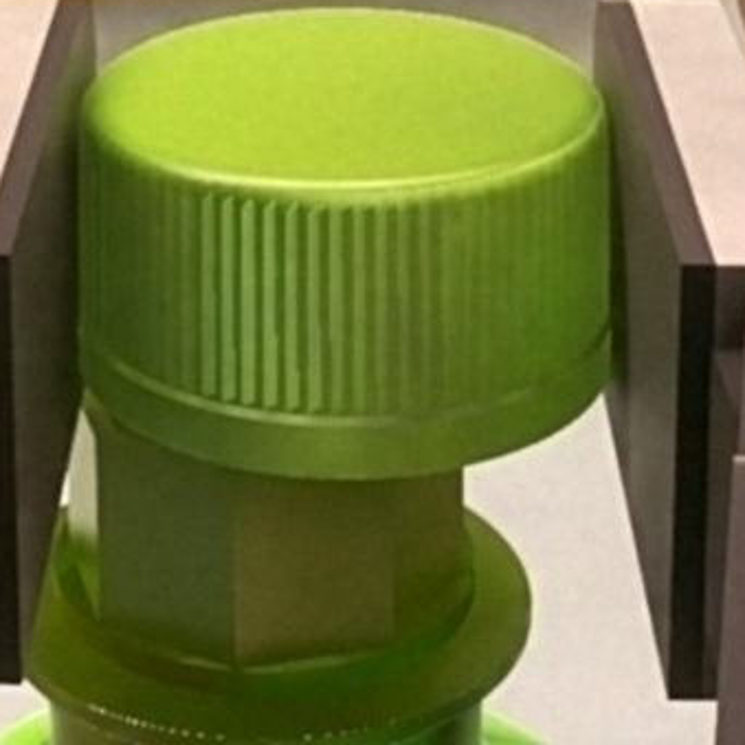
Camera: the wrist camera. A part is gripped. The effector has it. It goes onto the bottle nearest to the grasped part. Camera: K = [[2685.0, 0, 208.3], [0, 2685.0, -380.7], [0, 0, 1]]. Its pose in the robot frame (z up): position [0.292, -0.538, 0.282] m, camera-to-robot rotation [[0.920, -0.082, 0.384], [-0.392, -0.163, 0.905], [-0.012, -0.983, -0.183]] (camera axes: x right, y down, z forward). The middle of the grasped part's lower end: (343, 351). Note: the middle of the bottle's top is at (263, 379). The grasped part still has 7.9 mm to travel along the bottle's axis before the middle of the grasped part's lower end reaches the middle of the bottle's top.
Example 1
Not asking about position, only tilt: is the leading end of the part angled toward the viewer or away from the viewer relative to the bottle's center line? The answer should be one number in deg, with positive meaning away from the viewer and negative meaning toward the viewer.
0
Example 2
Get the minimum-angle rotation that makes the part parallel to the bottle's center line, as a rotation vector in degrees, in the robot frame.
[0, 0, 0]
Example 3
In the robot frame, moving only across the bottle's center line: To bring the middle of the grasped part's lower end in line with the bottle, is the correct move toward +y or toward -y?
+y
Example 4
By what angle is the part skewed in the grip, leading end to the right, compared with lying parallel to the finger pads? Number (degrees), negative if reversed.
0
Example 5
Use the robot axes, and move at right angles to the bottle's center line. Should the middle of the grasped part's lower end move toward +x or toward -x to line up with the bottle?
+x
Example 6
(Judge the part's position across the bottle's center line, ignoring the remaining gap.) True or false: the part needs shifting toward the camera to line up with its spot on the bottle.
False
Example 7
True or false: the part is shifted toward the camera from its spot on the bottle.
True
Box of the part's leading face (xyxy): [78, 244, 611, 480]
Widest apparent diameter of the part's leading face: 532 px
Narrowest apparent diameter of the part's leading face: 236 px
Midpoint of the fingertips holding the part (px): (343, 197)
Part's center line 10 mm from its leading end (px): (342, 184)
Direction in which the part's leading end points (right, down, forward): [0.01, 0.98, 0.18]
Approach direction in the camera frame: [0.01, 0.98, 0.18]
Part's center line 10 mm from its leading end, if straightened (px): (343, 185)
